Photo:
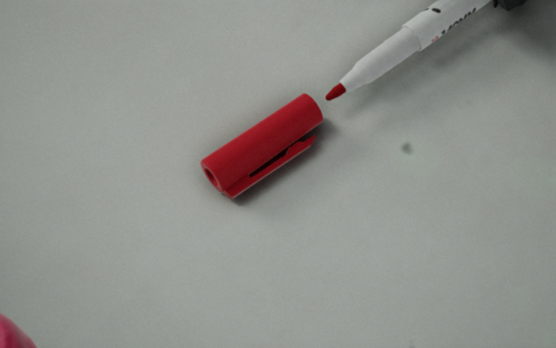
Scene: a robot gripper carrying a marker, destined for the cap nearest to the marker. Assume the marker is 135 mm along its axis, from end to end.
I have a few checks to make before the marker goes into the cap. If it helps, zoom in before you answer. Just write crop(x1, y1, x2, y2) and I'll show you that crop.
crop(290, 40, 400, 150)
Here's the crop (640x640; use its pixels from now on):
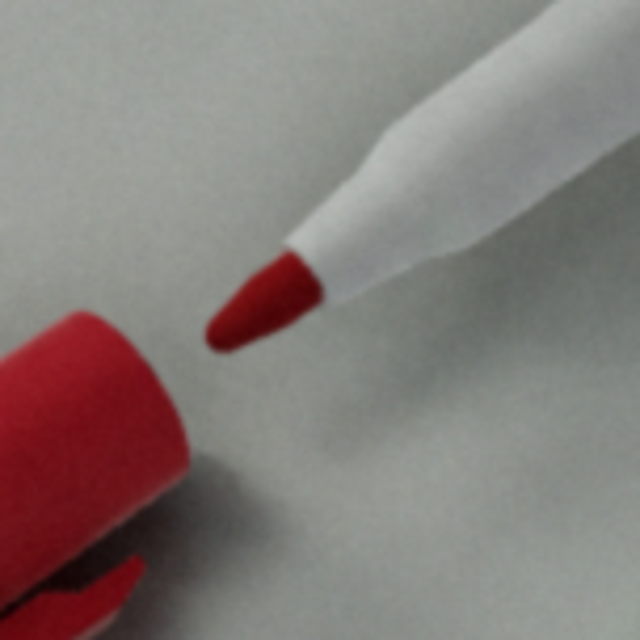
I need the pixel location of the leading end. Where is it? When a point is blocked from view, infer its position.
[208, 345]
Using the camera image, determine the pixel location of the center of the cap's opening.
[130, 392]
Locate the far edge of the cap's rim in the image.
[108, 407]
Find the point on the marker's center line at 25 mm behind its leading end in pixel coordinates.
[562, 92]
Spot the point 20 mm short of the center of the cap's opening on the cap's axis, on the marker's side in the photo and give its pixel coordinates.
[413, 197]
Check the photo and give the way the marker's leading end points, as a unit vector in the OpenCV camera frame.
[-0.79, 0.57, -0.23]
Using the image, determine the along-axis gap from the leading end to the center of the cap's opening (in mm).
4.2 mm
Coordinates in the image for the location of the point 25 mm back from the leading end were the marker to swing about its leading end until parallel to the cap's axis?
[561, 103]
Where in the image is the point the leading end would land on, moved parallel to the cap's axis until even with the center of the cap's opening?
[148, 386]
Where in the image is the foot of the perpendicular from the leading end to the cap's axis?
[190, 350]
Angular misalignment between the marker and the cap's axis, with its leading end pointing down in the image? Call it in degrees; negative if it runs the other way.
1
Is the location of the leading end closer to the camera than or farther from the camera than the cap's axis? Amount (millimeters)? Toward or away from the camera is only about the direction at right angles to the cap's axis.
Closer, 2.9 mm
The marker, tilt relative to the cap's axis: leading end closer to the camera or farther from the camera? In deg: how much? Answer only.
Farther, 2°
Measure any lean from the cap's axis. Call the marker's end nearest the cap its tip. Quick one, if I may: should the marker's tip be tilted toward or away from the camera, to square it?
Toward
